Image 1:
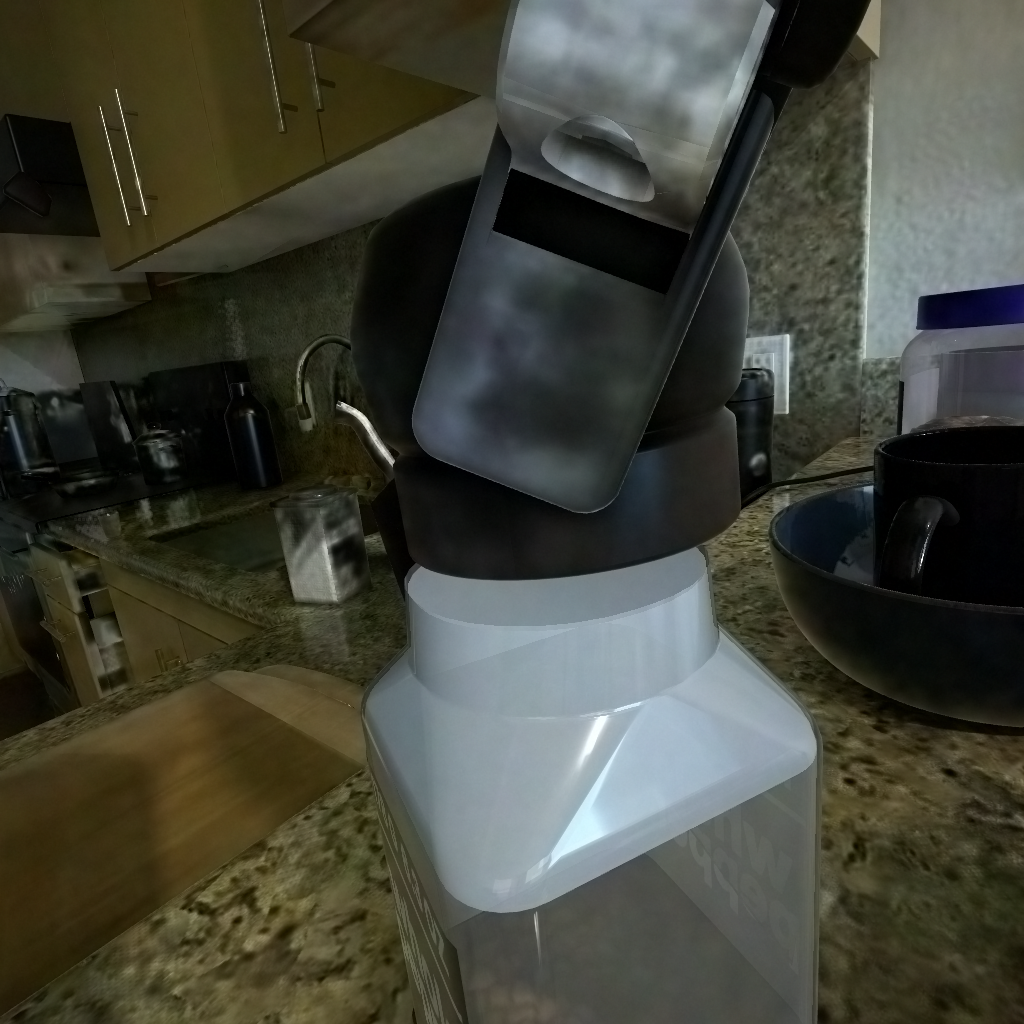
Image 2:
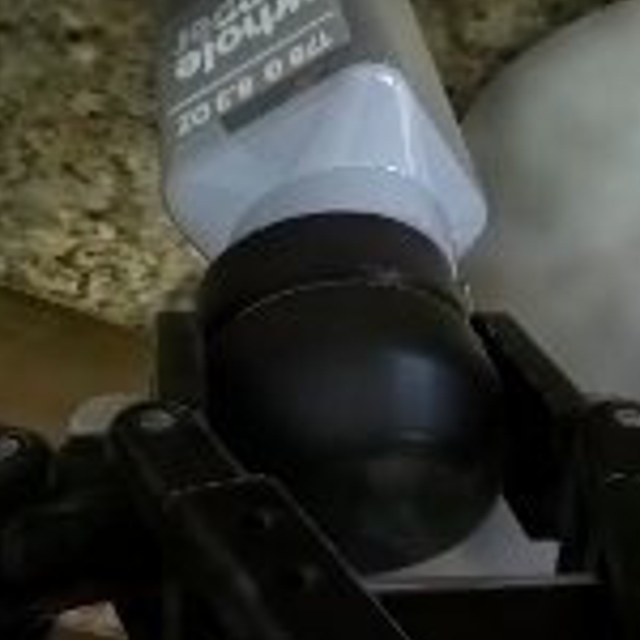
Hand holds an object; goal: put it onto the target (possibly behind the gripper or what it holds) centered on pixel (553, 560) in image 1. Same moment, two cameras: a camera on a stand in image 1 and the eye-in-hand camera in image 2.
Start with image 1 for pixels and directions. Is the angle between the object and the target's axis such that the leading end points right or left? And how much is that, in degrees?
3° right
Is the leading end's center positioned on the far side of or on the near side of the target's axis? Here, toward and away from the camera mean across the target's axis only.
Far side
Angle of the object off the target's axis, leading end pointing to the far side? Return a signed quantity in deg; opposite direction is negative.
-1
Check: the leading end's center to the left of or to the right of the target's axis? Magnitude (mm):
2.9 mm right
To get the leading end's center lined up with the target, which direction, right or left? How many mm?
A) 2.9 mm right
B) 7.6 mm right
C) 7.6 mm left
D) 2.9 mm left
D
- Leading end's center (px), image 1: (570, 523)
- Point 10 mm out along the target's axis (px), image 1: (546, 491)
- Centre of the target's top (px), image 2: (347, 295)
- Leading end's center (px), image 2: (323, 302)
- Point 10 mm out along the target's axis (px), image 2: (356, 336)
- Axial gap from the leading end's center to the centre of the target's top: 3.6 mm
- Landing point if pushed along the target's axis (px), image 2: (320, 288)
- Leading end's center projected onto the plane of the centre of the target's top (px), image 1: (572, 547)
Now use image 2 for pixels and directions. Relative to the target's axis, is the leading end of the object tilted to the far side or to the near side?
Near side
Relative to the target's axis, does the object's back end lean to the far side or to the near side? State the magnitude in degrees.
2° to the far side
